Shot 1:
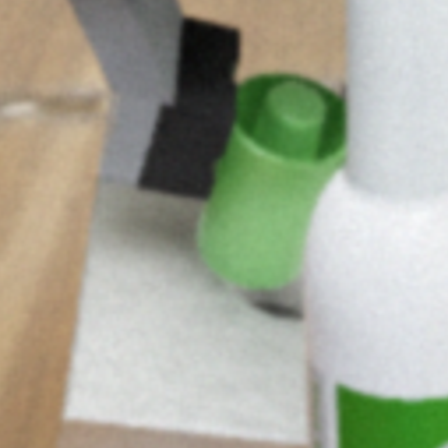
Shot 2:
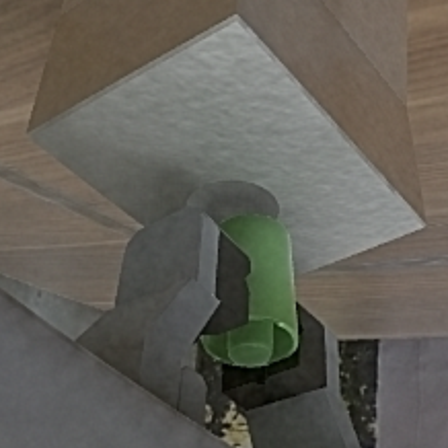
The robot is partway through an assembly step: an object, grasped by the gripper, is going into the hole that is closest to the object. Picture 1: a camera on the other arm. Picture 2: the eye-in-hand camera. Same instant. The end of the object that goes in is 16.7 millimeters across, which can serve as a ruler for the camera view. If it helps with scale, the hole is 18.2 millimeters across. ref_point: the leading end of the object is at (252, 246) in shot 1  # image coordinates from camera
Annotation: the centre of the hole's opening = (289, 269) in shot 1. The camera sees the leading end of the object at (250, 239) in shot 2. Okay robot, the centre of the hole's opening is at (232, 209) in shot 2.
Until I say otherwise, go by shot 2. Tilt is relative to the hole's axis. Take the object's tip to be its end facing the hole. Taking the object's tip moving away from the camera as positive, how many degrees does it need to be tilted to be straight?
-4°
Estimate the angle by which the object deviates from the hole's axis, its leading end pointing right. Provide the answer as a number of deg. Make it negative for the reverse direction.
0
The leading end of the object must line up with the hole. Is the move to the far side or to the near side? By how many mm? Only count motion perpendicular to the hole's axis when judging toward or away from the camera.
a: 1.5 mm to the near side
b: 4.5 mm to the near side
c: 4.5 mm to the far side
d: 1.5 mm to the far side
b
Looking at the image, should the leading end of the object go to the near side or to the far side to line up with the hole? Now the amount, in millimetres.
4.5 mm to the near side
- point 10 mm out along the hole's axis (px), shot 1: (302, 216)
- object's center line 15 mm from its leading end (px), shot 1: (276, 168)
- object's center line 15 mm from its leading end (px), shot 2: (250, 301)
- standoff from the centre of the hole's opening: 3.8 mm
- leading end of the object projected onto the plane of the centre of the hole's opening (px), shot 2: (250, 223)
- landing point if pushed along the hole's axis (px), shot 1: (247, 266)
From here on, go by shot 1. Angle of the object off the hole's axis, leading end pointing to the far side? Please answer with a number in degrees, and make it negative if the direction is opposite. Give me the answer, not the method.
2
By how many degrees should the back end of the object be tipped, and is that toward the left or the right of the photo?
4°, toward the left.
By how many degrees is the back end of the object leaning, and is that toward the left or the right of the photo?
4°, toward the right.
